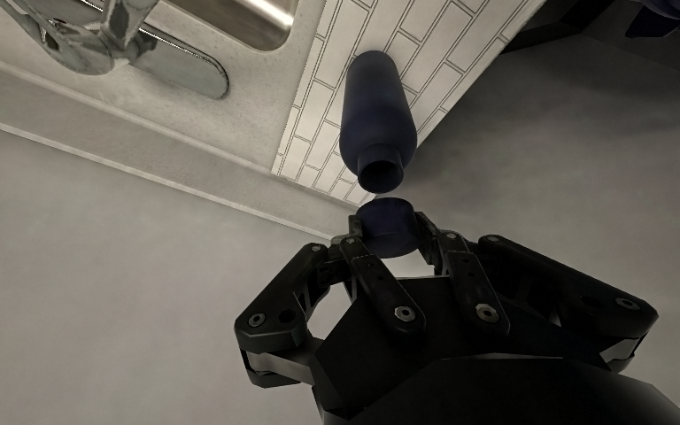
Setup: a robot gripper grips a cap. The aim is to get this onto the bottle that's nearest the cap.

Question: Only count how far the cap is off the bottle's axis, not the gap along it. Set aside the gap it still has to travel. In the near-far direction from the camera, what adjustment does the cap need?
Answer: Move it nearer the camera.
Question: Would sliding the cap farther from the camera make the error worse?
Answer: Yes
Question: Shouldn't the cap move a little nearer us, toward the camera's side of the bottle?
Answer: Yes
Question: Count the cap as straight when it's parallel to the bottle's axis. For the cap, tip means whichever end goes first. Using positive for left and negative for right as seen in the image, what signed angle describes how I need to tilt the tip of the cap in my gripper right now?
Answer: -3°
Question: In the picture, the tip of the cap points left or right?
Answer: left
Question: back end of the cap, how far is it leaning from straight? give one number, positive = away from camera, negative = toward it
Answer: +10°
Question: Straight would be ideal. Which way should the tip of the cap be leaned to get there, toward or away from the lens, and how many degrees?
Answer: Away from the lens, 10°
